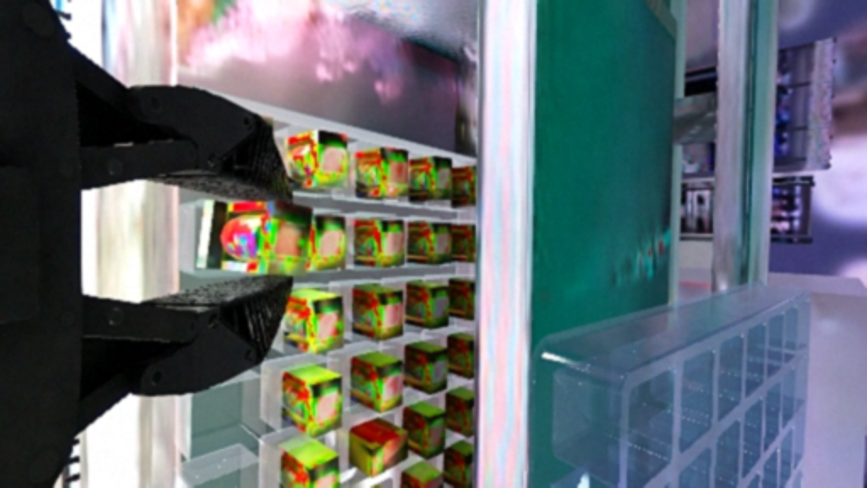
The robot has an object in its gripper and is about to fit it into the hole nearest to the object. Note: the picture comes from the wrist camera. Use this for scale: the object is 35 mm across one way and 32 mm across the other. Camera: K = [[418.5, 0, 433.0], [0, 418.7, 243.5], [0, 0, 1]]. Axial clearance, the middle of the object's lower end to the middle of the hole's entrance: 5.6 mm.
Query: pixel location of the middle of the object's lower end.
(231, 238)

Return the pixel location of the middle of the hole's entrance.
(236, 239)

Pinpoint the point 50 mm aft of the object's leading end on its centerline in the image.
(288, 239)

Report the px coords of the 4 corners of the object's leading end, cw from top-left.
(203, 208), (261, 218), (256, 265), (197, 260)

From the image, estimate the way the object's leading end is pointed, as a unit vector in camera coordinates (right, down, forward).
[-0.80, -0.02, 0.60]

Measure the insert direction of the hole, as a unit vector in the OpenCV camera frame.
[-0.73, -0.03, 0.69]

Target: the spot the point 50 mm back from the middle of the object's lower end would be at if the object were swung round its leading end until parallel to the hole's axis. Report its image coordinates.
(276, 240)

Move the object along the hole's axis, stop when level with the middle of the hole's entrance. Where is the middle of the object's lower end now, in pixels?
(227, 238)

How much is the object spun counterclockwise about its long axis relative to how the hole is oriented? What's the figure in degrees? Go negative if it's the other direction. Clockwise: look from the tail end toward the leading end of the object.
-6

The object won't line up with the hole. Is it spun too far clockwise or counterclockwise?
It's spun 6° too far clockwise.

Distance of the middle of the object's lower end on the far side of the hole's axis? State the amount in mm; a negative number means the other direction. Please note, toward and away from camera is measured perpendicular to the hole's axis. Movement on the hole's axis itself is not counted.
-4.5

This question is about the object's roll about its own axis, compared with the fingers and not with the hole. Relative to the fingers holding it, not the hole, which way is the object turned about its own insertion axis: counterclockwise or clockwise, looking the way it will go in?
Clockwise

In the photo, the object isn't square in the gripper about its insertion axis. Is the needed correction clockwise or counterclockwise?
Counterclockwise

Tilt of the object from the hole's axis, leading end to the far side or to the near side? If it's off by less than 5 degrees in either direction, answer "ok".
near side

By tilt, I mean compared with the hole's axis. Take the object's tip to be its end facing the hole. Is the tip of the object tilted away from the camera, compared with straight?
No
